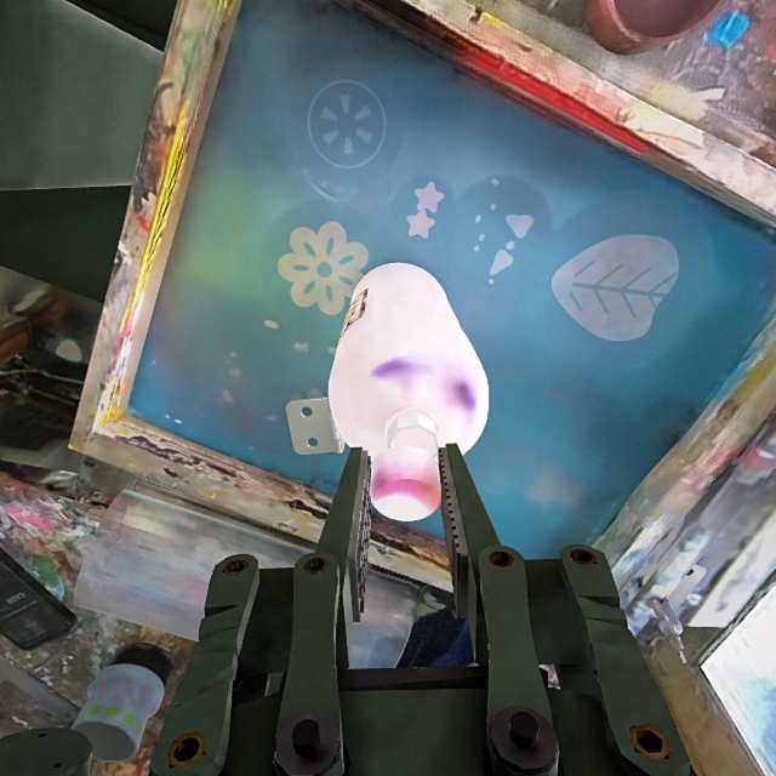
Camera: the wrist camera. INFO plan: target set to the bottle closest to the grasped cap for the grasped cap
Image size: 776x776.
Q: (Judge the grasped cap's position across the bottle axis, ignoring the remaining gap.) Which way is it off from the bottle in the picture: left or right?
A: Left
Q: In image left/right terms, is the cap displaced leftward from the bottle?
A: Yes
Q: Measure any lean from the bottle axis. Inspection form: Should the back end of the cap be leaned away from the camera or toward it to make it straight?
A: The back end should be leaned 14° toward the camera.
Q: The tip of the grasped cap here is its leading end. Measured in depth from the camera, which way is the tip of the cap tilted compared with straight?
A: Toward the camera
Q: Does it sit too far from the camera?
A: Yes.
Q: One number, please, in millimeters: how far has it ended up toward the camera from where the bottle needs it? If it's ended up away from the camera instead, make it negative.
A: -3.0 mm
